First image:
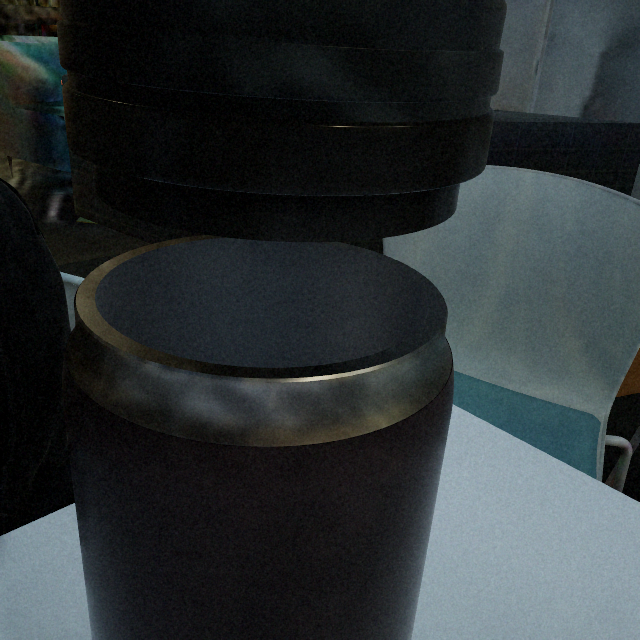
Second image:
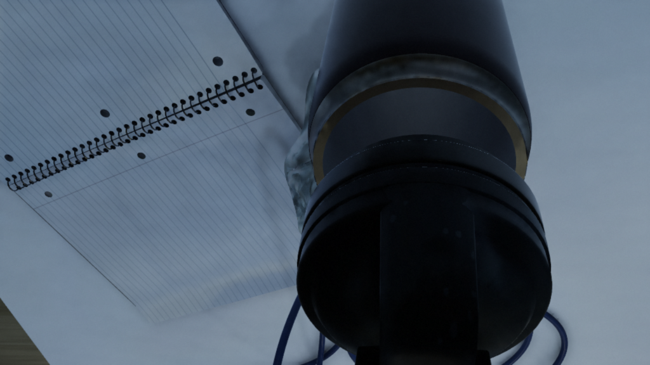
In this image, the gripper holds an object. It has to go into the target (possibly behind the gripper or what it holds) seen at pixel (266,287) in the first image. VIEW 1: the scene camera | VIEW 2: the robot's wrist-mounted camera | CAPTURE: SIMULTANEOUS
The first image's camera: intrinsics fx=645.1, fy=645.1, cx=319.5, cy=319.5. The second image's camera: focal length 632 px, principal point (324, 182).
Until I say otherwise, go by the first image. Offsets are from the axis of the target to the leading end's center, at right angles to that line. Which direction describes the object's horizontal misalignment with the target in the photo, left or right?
Right
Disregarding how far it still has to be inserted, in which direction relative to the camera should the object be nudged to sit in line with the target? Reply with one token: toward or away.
away
